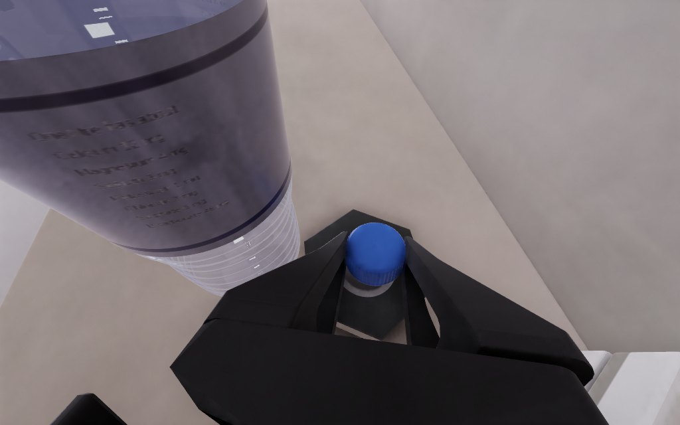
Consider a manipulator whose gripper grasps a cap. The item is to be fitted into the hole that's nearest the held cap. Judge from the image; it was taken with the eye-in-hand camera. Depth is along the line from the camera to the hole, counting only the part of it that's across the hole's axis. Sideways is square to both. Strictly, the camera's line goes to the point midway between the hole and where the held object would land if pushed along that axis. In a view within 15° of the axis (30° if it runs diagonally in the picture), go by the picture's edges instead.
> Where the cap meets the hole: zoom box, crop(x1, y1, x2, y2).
crop(310, 200, 450, 340)
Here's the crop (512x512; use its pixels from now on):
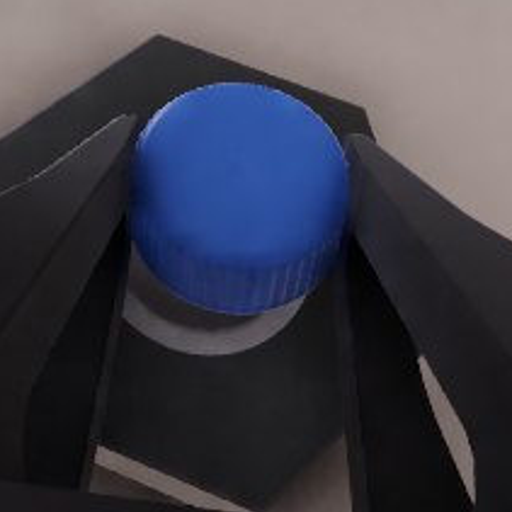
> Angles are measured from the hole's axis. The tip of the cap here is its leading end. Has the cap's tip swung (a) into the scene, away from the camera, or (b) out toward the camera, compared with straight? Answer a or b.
b
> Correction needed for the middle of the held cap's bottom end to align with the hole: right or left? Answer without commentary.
Left
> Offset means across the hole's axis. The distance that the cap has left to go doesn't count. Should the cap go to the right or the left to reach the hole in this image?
The left
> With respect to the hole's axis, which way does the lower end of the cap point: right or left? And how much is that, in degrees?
10° right
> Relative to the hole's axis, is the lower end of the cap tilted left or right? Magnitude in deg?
10° right
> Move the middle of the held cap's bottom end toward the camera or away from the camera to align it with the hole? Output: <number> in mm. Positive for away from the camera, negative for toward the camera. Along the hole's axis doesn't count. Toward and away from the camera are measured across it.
3.2
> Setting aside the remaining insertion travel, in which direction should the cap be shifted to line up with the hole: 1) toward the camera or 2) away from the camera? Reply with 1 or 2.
2
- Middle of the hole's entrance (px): [202, 237]
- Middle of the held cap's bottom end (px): [233, 214]
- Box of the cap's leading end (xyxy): [130, 127, 340, 314]
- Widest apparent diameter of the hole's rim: 187 px
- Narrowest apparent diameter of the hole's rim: 171 px
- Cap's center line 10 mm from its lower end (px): [238, 177]
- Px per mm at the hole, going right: 6.1
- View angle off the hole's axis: 22°
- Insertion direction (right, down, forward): [-0.07, 0.52, 0.85]
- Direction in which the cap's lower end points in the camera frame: [0.05, 0.63, 0.77]
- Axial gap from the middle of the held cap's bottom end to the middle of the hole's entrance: 22.0 mm
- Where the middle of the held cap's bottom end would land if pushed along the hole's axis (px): [207, 262]
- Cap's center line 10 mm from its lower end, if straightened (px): [248, 186]
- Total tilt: 10°
